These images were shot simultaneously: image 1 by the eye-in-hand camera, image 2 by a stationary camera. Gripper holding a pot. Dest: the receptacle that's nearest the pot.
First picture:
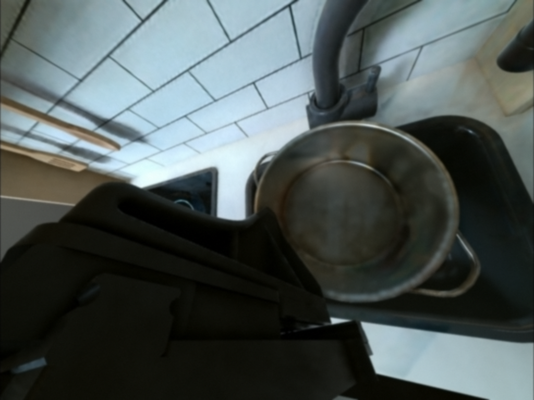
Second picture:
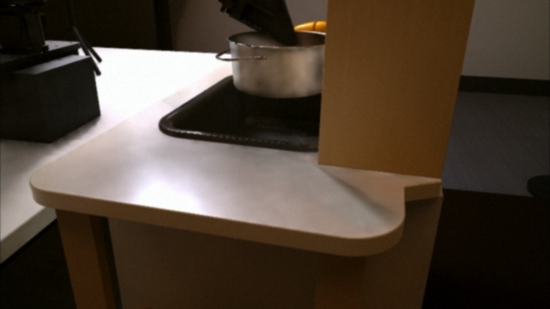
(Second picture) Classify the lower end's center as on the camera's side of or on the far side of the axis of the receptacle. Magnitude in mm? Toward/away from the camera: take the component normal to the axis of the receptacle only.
Far side, 8.5 mm
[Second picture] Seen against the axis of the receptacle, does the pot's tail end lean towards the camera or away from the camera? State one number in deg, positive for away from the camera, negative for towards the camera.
0
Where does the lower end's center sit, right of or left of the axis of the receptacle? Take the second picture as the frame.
Right
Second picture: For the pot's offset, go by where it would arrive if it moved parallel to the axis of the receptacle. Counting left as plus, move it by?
10.2 mm
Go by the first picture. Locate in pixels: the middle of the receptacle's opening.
(347, 220)
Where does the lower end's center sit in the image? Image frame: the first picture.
(334, 211)
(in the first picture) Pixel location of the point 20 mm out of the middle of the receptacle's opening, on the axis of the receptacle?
(348, 218)
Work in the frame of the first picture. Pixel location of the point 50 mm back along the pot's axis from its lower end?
(332, 202)
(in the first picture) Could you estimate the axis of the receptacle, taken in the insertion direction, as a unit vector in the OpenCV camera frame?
[0.41, 0.21, 0.89]
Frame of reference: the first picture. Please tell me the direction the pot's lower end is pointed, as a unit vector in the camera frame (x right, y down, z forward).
[0.41, 0.19, 0.89]
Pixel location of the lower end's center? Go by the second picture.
(282, 85)
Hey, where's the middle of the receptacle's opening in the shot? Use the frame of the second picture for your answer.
(273, 100)
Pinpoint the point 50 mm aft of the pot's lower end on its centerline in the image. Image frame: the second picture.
(282, 40)
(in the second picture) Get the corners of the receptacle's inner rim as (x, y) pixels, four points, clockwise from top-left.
(156, 126), (237, 73), (355, 82), (331, 145)
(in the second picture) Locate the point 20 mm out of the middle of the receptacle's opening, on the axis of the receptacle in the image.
(273, 82)
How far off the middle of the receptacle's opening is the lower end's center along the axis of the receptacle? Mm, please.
14.9 mm
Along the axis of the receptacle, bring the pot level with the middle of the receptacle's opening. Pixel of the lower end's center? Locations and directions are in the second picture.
(282, 98)
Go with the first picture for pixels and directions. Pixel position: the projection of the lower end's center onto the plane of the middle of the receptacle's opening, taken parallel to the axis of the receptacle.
(334, 213)
